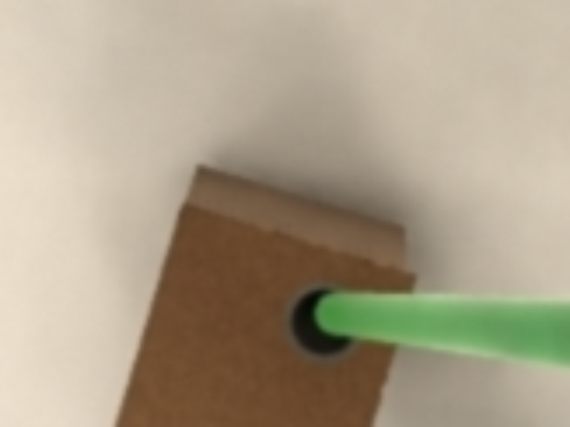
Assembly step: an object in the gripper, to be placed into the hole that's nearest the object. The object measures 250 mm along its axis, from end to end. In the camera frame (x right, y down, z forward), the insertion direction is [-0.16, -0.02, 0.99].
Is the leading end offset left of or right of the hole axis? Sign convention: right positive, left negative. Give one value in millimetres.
+0.5
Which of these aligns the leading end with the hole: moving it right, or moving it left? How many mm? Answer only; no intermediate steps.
0.5 mm left
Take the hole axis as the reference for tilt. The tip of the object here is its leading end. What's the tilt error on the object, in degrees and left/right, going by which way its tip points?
8° left
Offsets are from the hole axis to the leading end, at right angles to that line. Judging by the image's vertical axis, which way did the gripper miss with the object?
Up
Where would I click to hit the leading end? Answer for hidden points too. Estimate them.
(335, 313)
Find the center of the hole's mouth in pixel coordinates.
(324, 322)
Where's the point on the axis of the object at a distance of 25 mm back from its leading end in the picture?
(365, 316)
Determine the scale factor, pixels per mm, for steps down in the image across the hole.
5.0
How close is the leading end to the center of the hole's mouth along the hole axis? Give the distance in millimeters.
Hard to tell when looking along the axis: about 0 to 30 mm. A look from the side would settle it.
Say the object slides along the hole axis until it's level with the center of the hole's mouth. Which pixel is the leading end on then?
(327, 311)
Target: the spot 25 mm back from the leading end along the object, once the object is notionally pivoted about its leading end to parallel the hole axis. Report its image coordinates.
(346, 315)
